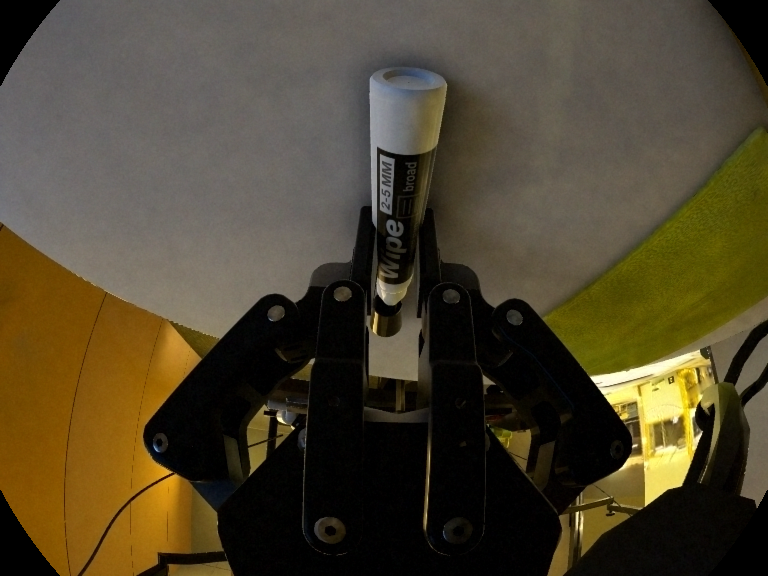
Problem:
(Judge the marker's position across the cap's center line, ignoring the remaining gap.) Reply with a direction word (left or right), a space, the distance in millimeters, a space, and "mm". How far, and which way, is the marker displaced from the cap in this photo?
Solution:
right 1.6 mm

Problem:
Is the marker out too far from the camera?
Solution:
Yes

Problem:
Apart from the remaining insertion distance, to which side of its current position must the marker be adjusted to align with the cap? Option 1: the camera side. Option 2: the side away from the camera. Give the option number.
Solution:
1
